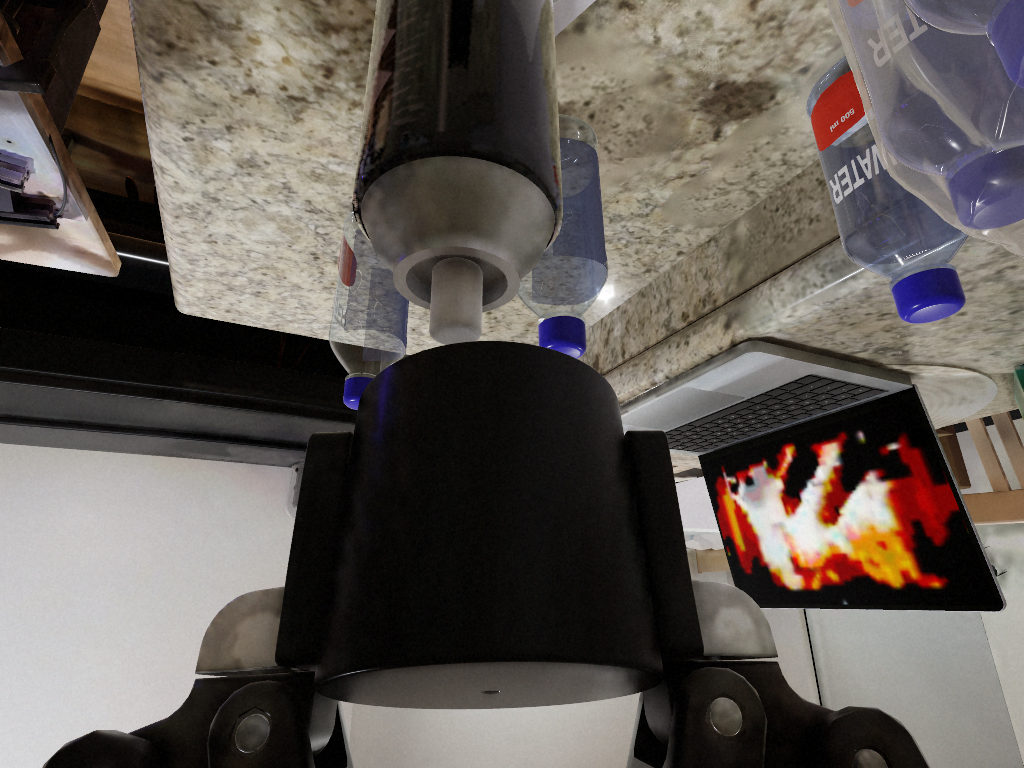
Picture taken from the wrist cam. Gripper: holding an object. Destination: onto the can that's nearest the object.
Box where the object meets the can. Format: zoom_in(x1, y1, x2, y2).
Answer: zoom_in(310, 240, 760, 690)
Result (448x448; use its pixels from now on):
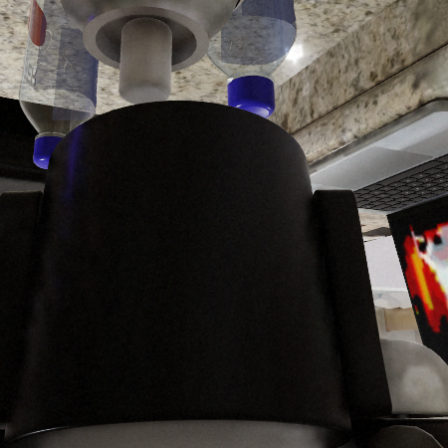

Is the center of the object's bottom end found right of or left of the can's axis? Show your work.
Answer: Leading end at (179, 182), can at (144, 96)
Gap along the axis ≈ 22.7 mm
Pushed straight on, it lands at (179, 81)
Its miss has a component of 34.8 px right
Scale that way ≈ 4.5 px/mm
Offset = 34.8 / 4.5 = 7.7 mm
=> Right

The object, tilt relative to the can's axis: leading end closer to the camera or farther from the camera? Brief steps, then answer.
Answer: If it were straight, the object would be seen about 73° from end-on
It's seen about 58° from end-on
Its rear end leans 73 - 58 = 15° closer to the camera, so its leading end points farther from the camera
=> Farther

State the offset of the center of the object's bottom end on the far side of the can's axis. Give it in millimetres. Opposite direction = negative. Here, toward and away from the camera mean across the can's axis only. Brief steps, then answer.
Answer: Leading end at (179, 182), can at (144, 96)
Gap along the axis ≈ 22.7 mm
Pushed straight on, it lands at (179, 81)
Its miss has a component of 15.9 px closer to the camera
Scale that way ≈ 2.04 px/mm
Offset = 15.9 / 2.04 = 7.8 mm
=> -7.8
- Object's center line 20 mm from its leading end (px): (179, 276)
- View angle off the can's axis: 64 degrees
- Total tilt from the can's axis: 15 degrees
